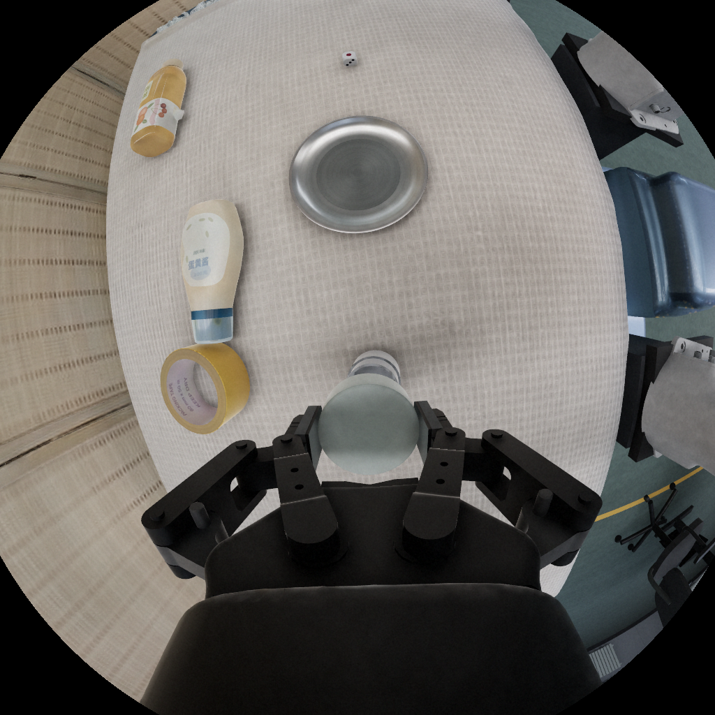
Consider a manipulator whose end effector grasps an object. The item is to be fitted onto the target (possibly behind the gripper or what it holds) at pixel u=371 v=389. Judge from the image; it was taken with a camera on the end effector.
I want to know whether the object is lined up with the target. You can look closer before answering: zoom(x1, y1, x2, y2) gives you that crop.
zoom(240, 260, 450, 470)
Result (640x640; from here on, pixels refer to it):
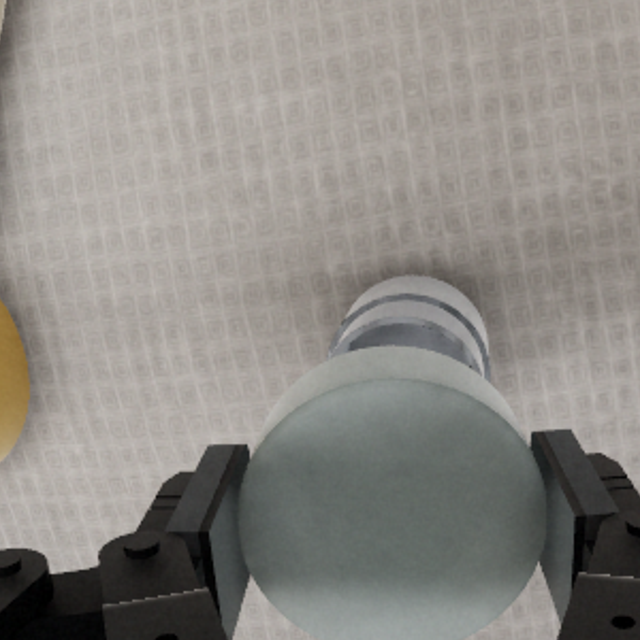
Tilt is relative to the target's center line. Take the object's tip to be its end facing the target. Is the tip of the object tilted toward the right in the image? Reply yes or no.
no
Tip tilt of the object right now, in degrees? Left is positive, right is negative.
+5°
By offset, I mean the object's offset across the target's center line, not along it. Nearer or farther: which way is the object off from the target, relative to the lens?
Nearer
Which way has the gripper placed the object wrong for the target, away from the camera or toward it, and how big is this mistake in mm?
Toward the camera, 8.9 mm.
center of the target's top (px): [402, 396]
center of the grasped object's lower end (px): [391, 477]
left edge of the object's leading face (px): [255, 451]
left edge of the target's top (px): [321, 378]
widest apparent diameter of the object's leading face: 273 px
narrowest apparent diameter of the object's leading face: 248 px
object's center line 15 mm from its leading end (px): [392, 511]
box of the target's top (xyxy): [321, 318, 483, 470]
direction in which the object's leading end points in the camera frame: [0.03, -0.19, 0.98]
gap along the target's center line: 7.44 cm
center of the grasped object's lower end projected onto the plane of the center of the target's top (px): [414, 367]
